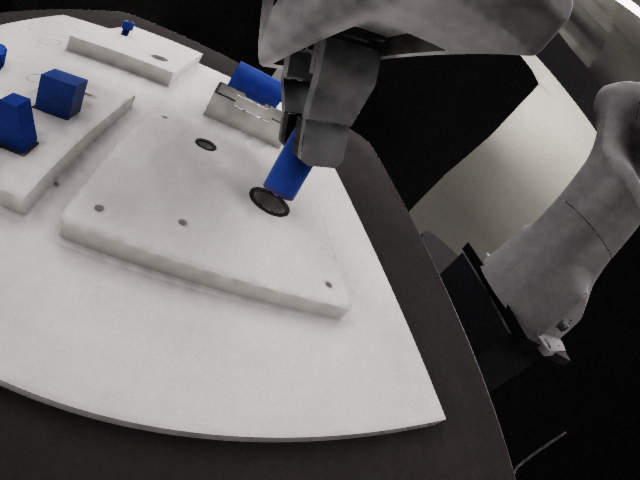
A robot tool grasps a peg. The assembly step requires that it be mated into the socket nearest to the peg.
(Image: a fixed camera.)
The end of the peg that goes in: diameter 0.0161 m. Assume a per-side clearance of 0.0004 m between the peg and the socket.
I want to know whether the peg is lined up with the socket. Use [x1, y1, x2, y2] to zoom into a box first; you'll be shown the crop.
[230, 140, 340, 250]
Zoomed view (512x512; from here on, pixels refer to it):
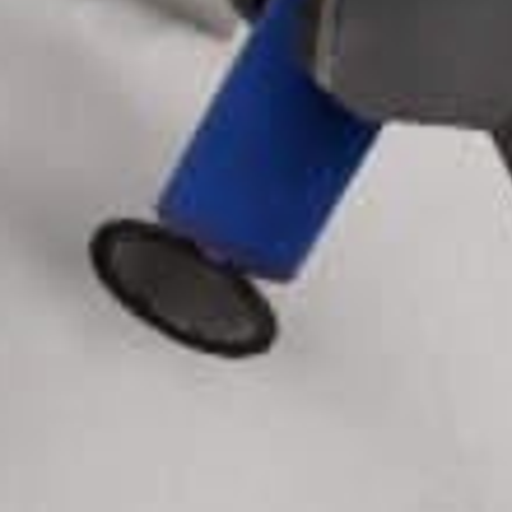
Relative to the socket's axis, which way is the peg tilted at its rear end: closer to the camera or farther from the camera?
farther
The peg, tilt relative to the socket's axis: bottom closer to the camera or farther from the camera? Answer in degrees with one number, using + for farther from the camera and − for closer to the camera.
-13.8
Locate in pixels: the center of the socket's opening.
(185, 285)
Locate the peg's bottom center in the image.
(222, 245)
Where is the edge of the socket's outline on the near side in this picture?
(164, 320)
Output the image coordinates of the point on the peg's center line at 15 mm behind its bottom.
(294, 114)
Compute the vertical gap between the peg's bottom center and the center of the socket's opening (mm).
7.0 mm
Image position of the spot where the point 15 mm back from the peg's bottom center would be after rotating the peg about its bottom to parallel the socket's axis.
(299, 126)
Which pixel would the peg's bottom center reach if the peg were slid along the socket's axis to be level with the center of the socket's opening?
(189, 297)
